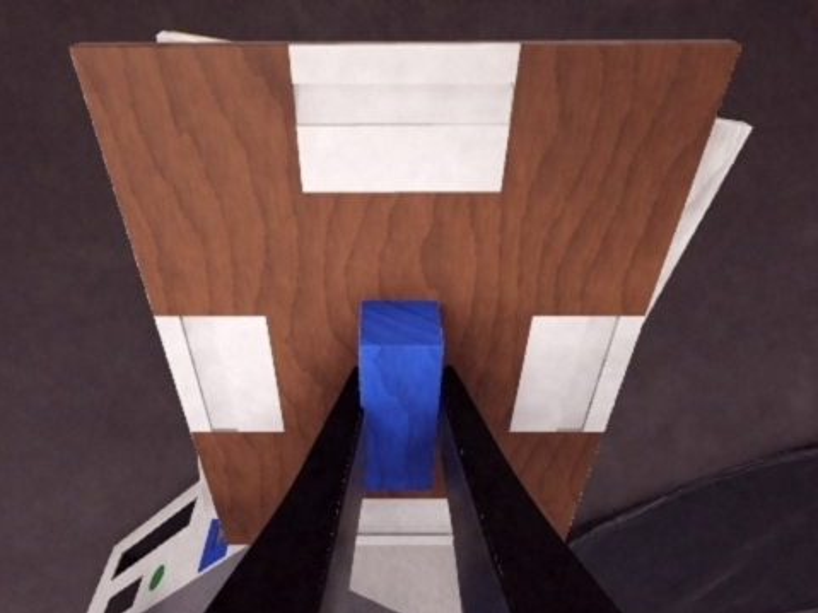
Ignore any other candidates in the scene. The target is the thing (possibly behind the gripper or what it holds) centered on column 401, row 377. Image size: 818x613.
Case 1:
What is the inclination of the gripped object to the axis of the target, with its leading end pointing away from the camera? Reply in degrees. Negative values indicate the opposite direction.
1
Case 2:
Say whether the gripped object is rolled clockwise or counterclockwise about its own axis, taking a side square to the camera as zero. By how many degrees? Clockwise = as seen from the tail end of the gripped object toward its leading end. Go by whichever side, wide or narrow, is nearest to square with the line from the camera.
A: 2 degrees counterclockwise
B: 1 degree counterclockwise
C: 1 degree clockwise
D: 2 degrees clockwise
D
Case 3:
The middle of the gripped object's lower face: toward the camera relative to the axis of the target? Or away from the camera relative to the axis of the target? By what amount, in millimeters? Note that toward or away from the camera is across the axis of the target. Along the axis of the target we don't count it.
toward, 6 mm
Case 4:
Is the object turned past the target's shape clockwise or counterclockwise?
counterclockwise
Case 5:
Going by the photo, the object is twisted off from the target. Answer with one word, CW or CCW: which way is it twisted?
CCW
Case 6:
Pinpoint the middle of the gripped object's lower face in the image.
[397, 367]
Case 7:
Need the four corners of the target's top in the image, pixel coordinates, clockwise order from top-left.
[153, 31], [756, 125], [521, 544], [202, 519]
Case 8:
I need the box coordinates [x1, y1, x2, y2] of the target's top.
[153, 31, 756, 544]
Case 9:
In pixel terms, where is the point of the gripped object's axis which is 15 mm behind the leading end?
[398, 413]
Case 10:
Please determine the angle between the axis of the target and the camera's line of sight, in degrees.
43 degrees
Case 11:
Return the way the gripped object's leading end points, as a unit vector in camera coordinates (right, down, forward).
[0.00, -0.60, 0.80]
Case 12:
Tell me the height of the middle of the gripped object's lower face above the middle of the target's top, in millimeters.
3 mm
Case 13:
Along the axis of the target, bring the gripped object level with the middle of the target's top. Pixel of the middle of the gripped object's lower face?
[397, 359]
